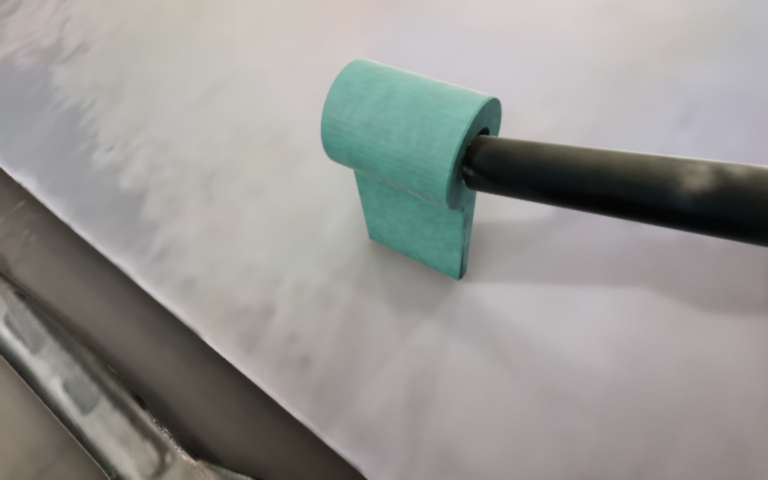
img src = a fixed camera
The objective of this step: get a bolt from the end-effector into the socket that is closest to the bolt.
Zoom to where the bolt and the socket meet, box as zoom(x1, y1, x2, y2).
zoom(410, 0, 740, 330)
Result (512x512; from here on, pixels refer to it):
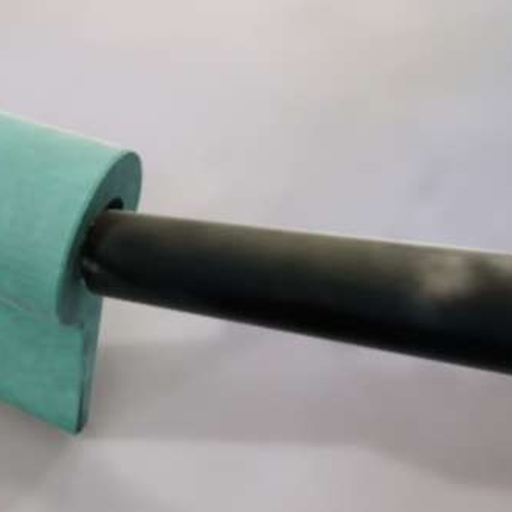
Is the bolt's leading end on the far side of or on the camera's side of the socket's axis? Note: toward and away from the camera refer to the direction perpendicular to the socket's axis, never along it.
Camera's side
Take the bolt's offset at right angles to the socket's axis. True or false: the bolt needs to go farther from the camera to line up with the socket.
True
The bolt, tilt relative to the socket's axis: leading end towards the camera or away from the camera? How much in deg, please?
Away, 13 degrees
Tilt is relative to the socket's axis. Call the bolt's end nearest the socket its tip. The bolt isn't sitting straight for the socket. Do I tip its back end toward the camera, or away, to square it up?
Away
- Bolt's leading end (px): [101, 252]
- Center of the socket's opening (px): [102, 242]
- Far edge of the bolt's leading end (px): [120, 257]
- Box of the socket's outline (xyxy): [81, 197, 123, 285]
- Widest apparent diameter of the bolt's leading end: 86 px
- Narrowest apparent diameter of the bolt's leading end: 41 px
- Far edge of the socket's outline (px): [114, 246]
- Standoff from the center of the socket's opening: 1.8 mm
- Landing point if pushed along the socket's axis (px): [91, 248]
